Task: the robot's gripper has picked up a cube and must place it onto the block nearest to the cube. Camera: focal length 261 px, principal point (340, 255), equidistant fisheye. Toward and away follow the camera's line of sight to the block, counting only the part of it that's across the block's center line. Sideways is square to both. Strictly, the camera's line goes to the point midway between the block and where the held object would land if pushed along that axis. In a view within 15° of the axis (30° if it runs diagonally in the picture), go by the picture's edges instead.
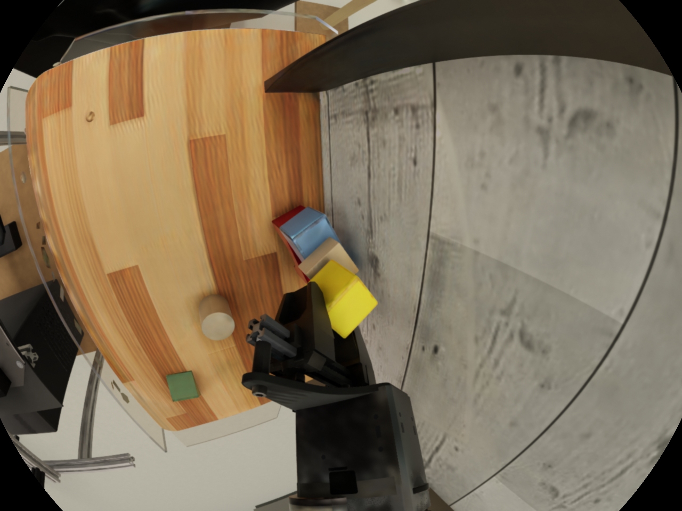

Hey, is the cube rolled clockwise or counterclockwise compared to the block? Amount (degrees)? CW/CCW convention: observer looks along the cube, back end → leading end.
counterclockwise, 1°
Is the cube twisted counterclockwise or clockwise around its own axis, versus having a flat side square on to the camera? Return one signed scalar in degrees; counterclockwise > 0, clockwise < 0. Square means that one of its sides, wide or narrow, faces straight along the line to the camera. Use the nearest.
-4
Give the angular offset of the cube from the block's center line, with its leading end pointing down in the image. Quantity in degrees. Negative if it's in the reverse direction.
2
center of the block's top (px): (334, 272)
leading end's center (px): (326, 287)
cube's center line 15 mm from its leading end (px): (338, 298)
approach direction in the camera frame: [-0.52, -0.36, 0.78]
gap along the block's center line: 6 mm
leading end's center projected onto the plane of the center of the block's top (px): (321, 283)
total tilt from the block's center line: 2°
